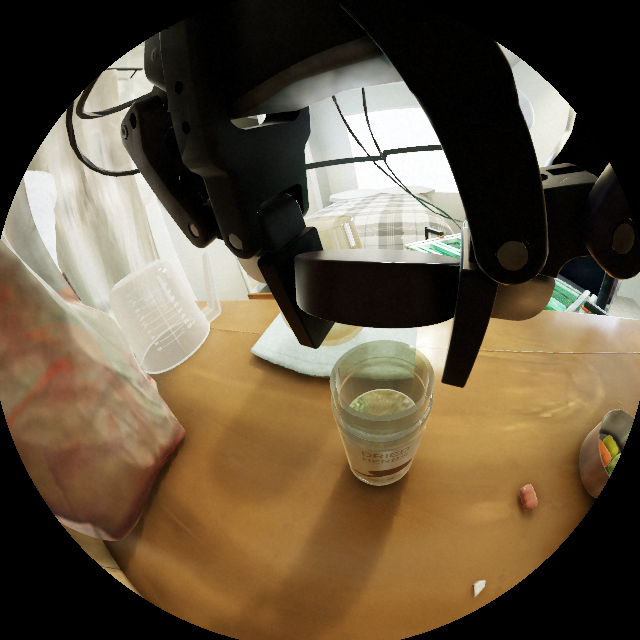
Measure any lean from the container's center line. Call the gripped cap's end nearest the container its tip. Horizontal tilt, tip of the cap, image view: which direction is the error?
Left
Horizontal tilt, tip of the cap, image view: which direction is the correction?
Right
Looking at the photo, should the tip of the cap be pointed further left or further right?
It should be pointed further right.
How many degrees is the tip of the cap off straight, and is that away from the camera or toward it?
15°, toward the camera
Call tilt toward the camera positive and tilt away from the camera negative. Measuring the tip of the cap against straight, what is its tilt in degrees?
+15°
